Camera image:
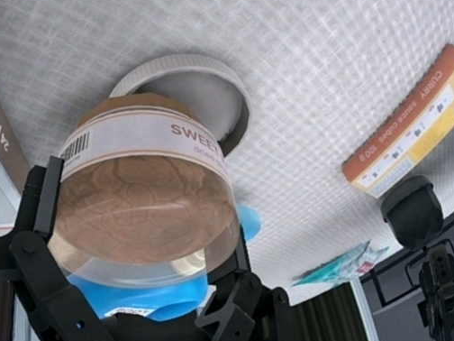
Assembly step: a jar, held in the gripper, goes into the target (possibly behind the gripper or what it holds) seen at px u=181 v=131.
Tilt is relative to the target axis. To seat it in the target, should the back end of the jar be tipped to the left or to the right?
right
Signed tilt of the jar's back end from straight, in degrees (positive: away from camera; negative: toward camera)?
-4°
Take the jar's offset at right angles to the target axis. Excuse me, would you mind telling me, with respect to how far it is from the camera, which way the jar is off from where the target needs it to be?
Too far from the camera
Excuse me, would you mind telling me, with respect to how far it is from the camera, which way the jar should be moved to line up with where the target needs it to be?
Nearer the camera
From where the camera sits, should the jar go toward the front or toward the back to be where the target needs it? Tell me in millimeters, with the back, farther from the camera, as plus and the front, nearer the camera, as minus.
-3.2 mm
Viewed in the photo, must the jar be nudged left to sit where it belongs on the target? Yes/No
No
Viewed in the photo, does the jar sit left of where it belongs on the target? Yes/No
Yes
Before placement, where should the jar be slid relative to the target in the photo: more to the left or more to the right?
It should be slid more to the right.
